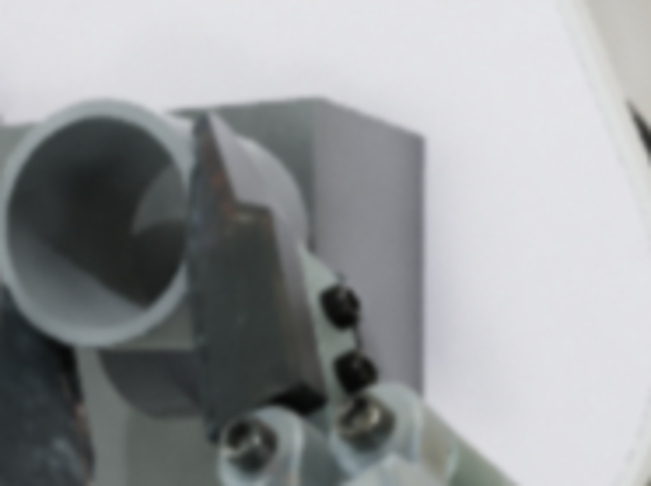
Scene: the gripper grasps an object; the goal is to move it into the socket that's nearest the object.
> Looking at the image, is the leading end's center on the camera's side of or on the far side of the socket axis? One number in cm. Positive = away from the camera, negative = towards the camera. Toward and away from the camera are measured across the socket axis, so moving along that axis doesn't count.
-1.28
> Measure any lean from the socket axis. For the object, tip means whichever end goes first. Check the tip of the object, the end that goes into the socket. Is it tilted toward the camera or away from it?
Away from it
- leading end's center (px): (210, 241)
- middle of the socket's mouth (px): (175, 319)
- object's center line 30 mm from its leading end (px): (107, 224)
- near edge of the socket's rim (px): (263, 330)
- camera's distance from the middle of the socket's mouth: 22.7 cm
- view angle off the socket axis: 34°
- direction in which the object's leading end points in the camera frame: [0.39, 0.05, 0.92]
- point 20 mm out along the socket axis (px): (103, 316)
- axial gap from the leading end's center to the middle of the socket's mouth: 1.19 cm
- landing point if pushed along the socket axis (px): (250, 247)
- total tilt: 5°
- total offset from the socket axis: 1.82 cm
